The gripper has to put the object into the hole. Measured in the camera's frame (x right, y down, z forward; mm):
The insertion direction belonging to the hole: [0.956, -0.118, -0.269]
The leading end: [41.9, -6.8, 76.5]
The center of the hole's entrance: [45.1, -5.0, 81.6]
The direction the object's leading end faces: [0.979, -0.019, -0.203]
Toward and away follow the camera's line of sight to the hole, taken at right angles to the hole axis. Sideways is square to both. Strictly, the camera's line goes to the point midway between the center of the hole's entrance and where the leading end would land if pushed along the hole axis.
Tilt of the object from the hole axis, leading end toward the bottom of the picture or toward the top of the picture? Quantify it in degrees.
6 deg down
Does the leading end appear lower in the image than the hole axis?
no
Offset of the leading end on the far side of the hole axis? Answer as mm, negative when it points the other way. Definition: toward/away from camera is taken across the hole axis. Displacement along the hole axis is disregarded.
-5.8
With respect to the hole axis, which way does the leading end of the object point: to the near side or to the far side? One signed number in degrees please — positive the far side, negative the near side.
4
